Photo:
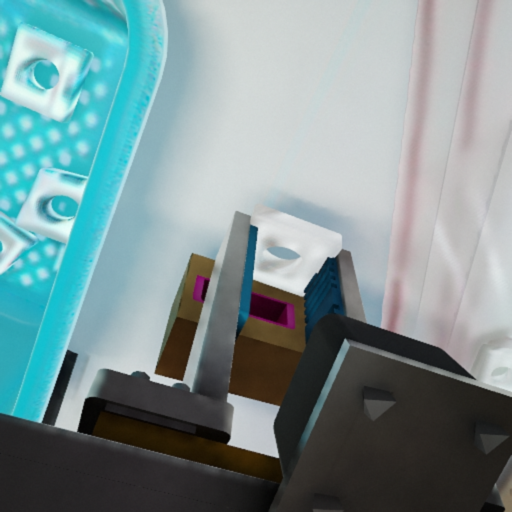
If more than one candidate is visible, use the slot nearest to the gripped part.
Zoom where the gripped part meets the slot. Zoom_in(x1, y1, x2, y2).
zoom_in(150, 170, 350, 370)
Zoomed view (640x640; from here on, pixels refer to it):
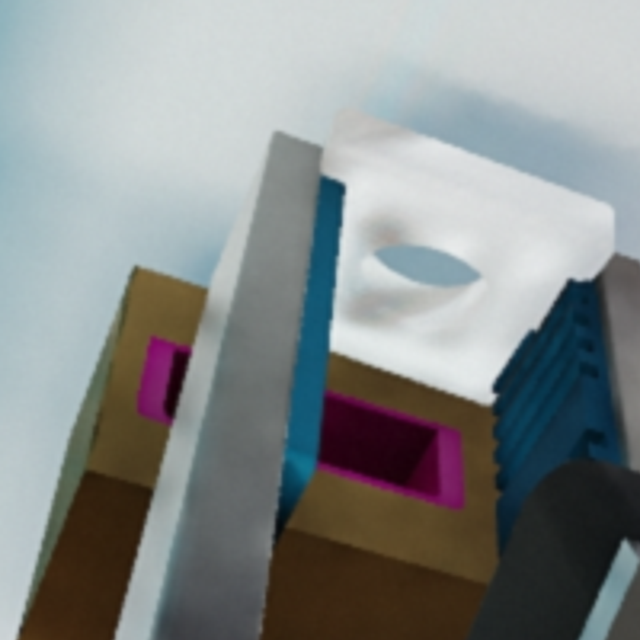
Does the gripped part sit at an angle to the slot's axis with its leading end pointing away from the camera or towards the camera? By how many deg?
6° away
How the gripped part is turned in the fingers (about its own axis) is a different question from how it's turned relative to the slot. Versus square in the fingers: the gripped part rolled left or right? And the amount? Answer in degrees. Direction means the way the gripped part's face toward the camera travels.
2° left
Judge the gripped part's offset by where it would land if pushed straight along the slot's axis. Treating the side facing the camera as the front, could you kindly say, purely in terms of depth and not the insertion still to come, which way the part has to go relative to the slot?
Toward the back
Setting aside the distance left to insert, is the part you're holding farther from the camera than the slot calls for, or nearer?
Nearer
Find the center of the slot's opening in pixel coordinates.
(306, 423)
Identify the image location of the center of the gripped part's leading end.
(380, 350)
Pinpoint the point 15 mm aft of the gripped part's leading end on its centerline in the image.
(428, 266)
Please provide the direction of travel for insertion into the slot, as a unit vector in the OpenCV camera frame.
[-0.36, 0.74, 0.57]
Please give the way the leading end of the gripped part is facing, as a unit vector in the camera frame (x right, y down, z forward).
[-0.34, 0.67, 0.66]
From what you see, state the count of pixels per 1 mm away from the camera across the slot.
5.1
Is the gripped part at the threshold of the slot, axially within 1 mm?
no
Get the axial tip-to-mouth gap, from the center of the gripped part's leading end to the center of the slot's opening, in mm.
18.0
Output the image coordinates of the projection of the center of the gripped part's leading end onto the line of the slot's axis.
(357, 323)
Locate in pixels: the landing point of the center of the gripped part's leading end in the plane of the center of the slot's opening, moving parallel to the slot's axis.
(327, 449)
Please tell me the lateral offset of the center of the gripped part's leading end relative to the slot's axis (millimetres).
4.7
